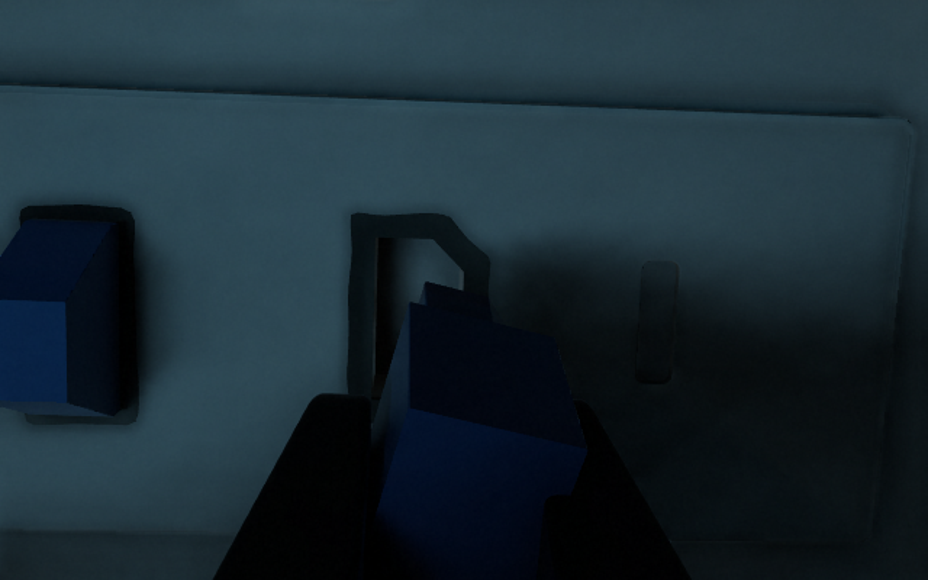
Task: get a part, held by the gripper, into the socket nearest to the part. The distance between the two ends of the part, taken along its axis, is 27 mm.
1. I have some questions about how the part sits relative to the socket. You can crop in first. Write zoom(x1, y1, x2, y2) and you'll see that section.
zoom(220, 20, 780, 580)
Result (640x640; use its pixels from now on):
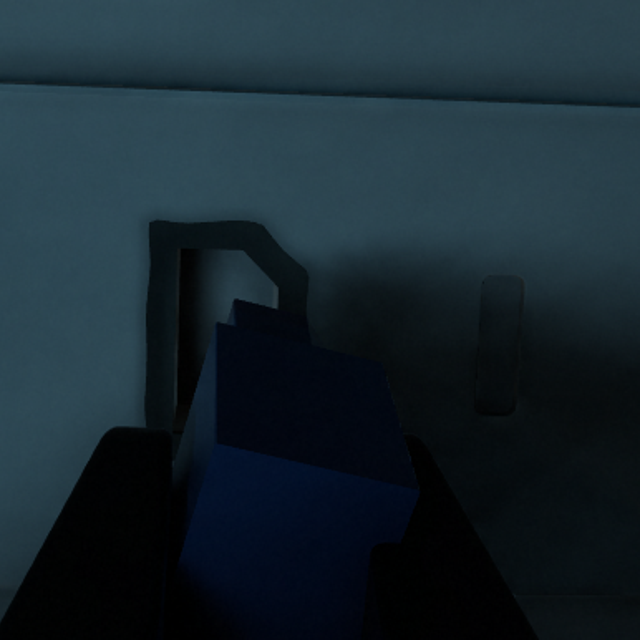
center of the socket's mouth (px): (225, 343)
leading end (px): (253, 404)
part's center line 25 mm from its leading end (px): (264, 602)
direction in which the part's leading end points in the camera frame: [-0.05, -0.39, 0.92]
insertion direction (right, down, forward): [-0.05, -0.17, 0.98]
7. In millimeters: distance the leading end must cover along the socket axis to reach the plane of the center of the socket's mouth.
Can't tell exactly from nearly end-on: probably 14 to 26 mm. A look from the side would settle it.
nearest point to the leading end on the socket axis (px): (226, 404)
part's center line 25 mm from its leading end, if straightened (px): (265, 512)
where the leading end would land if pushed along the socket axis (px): (247, 344)
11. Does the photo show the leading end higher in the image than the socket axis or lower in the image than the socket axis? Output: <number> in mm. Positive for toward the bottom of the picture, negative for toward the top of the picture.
0
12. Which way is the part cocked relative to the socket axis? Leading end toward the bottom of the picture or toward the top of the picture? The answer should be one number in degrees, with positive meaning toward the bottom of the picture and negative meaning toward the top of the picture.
-13.3
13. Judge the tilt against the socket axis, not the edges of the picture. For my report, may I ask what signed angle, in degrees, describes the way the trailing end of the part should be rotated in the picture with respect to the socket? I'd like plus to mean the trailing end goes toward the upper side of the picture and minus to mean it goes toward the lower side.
+13.3°
